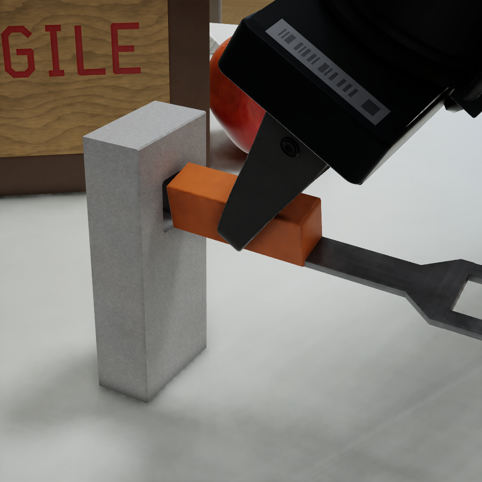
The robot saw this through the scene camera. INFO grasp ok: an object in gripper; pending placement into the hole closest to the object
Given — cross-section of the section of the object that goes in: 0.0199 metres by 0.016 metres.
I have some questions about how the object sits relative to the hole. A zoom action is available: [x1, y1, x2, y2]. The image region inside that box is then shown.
[160, 70, 400, 310]
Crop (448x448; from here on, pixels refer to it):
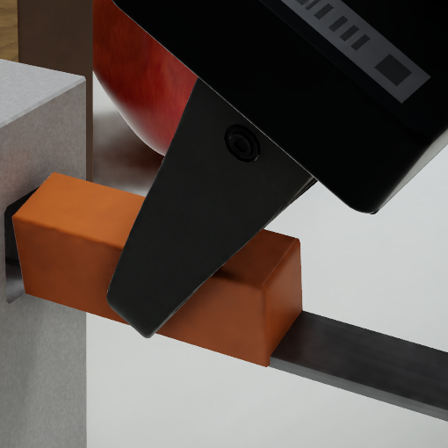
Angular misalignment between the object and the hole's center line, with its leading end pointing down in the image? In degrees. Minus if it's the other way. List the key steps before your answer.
Leading end at [37, 232]
50 mm back along its center line: [270, 299]
If it were straight, that would be at [270, 292]
The difference has a component of 7.2 px down in the image
At about 5.52 px/mm, that's 7.2 / 5.52 = 1.3 mm
Its tail end leans asin(1.3 / 50) = 1° that way, so its leading end points up in the image
So: -1
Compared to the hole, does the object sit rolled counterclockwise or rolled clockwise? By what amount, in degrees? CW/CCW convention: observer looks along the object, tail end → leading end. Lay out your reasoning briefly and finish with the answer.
Across its leading end, its midline runs from [30, 191] to [43, 271]
Matched to the hole, that would run from [37, 185] to [36, 278]
So it's rolled about 15° counterclockwise
So: 15 degrees counterclockwise
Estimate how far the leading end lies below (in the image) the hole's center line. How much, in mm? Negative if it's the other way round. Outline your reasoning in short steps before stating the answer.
Leading end at [37, 232], hole at [29, 242]
Gap along the axis ≈ 2.3 mm
Pushed straight in, it lands at [27, 229]
Its miss has a component of 11.6 px up in the image
Scale that way ≈ 5.15 px/mm
Offset = 11.6 / 5.15 = 2.3 mm
So: -2.3
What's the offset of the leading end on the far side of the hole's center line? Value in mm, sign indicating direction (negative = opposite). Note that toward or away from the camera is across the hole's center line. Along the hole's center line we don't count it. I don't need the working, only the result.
-1.9
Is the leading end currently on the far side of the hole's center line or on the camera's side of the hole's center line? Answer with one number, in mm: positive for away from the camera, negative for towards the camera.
-1.9
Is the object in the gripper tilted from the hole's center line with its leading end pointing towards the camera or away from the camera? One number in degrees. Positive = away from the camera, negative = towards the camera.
-1
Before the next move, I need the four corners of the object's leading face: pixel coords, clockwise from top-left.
[52, 167], [64, 247], [22, 296], [8, 215]
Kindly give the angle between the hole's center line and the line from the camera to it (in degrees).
60
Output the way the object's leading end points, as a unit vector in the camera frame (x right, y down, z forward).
[-0.87, -0.27, 0.41]
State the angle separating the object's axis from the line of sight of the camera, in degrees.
62
